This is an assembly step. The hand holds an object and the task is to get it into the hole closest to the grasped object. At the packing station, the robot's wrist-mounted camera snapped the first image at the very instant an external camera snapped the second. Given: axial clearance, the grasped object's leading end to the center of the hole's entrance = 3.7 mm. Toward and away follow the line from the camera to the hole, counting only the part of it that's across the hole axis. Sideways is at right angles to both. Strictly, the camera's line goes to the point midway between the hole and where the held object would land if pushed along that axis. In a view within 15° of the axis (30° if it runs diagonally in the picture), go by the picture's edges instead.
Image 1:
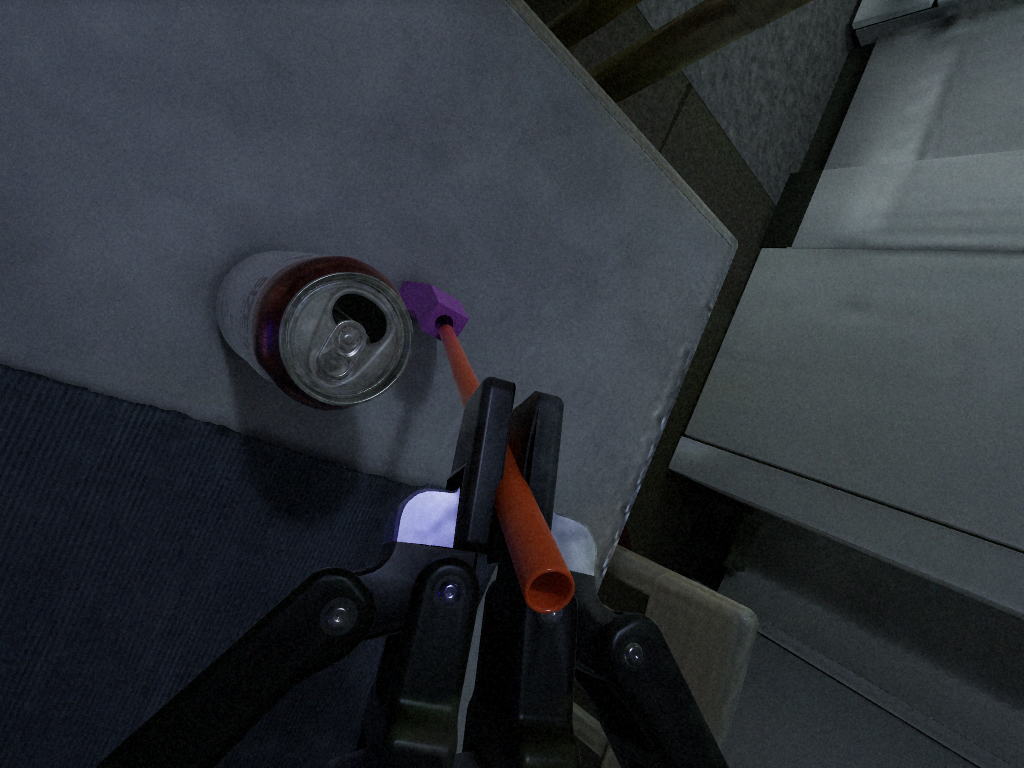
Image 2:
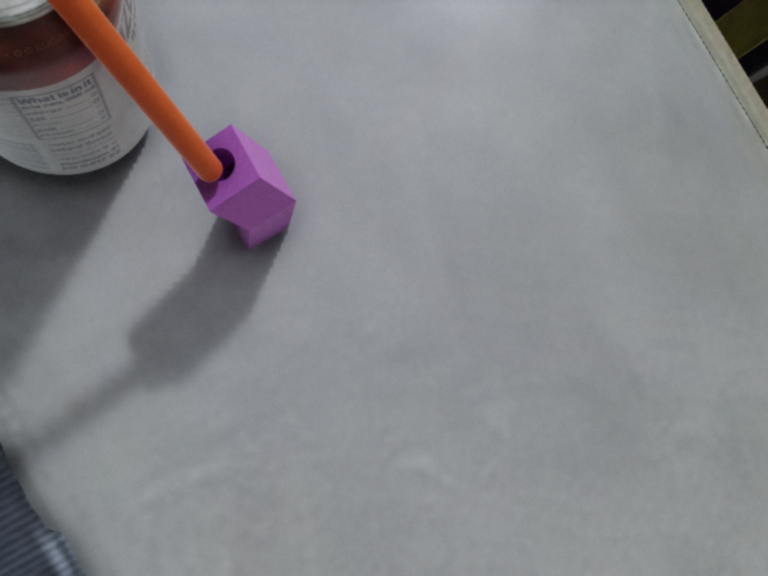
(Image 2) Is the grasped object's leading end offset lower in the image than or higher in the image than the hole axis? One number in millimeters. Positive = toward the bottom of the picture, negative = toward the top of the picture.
3.0
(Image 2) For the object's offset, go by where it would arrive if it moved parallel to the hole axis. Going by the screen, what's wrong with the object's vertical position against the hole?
It's low
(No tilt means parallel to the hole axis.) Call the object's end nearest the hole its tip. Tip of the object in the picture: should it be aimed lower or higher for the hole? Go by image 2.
higher
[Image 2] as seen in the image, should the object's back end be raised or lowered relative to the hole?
it should be lowered.
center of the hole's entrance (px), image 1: (444, 323)
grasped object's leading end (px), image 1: (446, 331)
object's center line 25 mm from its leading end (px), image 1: (449, 339)
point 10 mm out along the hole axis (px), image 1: (446, 330)
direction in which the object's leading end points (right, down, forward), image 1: [-0.19, -0.27, 0.95]
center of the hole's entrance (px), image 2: (219, 164)
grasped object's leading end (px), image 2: (211, 171)
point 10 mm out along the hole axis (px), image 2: (205, 156)
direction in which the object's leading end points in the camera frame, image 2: [0.21, 0.35, 0.91]
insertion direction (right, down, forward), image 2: [0.25, 0.13, 0.96]
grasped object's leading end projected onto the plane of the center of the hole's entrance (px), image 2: (216, 174)
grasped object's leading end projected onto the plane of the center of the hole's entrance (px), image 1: (445, 328)
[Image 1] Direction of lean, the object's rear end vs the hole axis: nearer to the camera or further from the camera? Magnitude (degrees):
13° nearer
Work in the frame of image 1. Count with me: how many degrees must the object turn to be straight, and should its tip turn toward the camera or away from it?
13 degrees, toward the camera.
